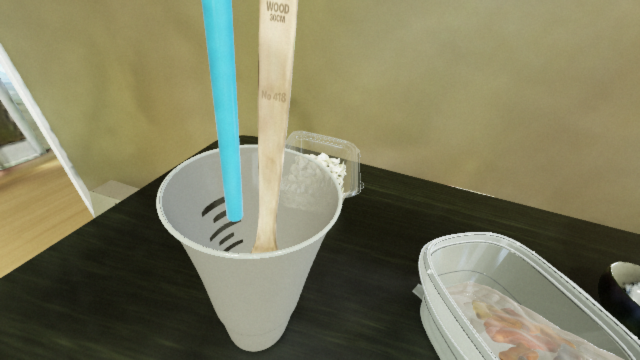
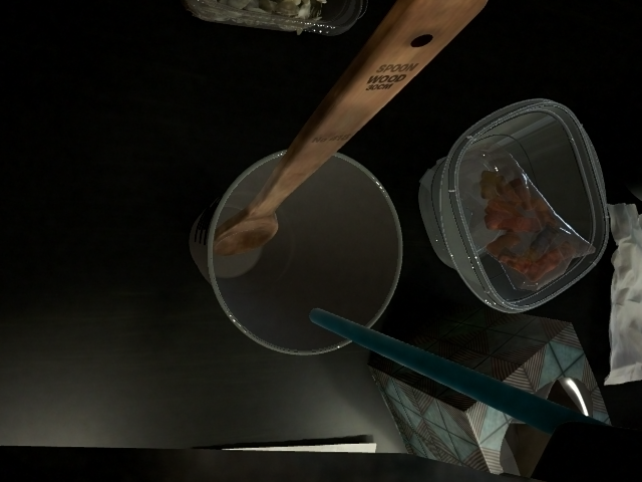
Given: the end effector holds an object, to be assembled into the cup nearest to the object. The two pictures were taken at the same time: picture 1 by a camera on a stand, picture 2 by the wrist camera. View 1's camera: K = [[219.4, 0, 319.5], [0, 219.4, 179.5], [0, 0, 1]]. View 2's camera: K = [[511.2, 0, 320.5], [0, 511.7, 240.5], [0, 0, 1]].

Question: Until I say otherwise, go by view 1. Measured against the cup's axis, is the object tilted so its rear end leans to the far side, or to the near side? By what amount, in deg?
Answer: 1° to the near side

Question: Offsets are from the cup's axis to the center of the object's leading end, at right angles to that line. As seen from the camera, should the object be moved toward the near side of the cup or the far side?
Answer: far

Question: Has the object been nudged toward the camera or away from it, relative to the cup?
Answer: Toward it

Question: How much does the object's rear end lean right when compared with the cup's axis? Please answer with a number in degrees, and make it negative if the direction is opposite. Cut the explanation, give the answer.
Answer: 0
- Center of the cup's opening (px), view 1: [258, 183]
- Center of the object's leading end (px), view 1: [235, 216]
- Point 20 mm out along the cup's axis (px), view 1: [258, 153]
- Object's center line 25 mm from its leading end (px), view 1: [231, 173]
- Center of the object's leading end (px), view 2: [315, 315]
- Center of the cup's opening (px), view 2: [313, 251]
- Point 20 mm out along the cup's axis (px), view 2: [331, 254]
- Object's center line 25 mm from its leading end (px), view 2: [339, 325]
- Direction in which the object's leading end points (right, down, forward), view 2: [-0.41, -0.04, 0.91]
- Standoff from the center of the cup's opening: 0.2 cm
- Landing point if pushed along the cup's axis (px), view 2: [314, 314]
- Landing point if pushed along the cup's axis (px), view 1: [235, 219]
